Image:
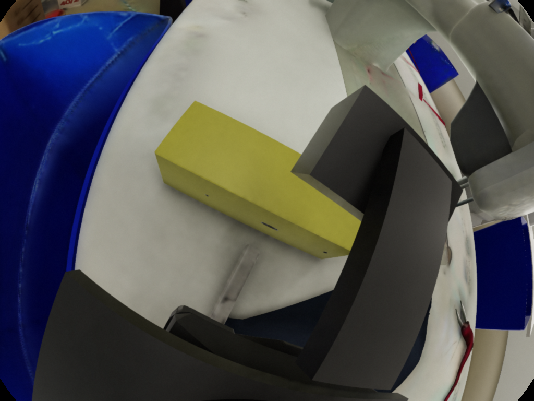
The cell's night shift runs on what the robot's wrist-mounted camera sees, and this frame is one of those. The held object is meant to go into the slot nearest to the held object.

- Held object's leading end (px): [253, 247]
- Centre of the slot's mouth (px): [269, 226]
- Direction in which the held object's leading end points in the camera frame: [0.41, -0.78, 0.48]
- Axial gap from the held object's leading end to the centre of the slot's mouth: 18.2 mm
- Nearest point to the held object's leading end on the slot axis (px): [260, 249]
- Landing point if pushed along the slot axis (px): [263, 225]

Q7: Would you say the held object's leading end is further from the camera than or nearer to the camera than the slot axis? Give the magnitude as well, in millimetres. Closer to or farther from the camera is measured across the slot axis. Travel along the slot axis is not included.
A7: Can't tell exactly from this view: somewhere between 0.0 mm and 10.0 mm further. A closer look or another angle would help.

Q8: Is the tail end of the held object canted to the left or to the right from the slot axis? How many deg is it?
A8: 4° left

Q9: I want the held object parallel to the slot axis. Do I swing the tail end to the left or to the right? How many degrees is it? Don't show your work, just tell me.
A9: 4° right
